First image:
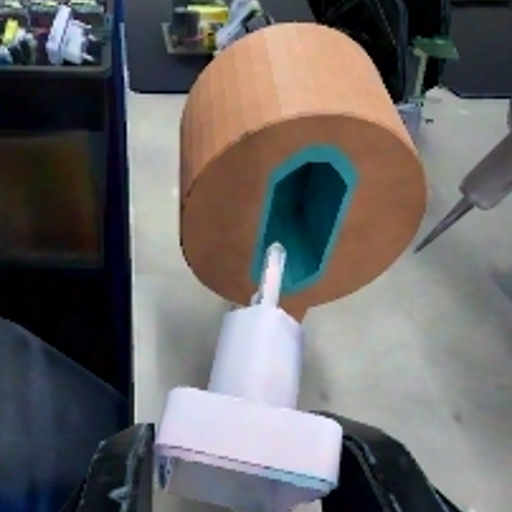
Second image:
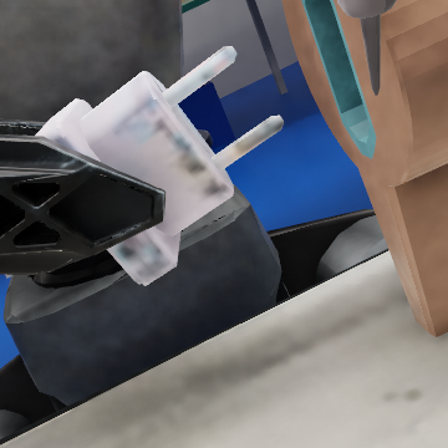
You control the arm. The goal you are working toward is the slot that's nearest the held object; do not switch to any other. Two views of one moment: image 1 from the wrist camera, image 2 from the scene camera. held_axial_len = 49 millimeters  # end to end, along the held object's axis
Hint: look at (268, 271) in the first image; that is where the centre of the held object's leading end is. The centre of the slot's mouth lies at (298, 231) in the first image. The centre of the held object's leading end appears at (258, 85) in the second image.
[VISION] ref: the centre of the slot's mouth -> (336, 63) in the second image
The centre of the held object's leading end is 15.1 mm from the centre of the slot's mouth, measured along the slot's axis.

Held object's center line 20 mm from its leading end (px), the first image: (253, 353)
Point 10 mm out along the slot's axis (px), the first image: (304, 260)
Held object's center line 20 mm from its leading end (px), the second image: (187, 136)
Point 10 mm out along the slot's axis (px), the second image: (293, 83)
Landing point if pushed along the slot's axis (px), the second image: (320, 56)
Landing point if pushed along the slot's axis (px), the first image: (261, 226)
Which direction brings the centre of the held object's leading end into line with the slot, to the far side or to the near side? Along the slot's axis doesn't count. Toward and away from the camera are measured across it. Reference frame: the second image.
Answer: Near side
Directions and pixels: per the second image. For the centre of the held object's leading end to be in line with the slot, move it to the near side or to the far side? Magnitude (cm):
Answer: 0.87 cm to the near side
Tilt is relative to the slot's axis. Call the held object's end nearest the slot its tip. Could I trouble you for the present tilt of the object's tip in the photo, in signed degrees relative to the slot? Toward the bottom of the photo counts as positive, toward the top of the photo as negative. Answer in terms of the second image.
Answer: -11°
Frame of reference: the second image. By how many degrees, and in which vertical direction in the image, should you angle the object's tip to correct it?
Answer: 11° down
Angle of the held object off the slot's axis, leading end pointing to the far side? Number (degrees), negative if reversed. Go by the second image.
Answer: -15
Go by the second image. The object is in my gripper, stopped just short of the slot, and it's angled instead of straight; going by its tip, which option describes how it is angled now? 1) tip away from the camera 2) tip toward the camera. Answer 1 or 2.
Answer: 2
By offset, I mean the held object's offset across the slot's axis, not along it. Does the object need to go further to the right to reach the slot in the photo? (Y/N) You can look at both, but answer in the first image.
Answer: Y
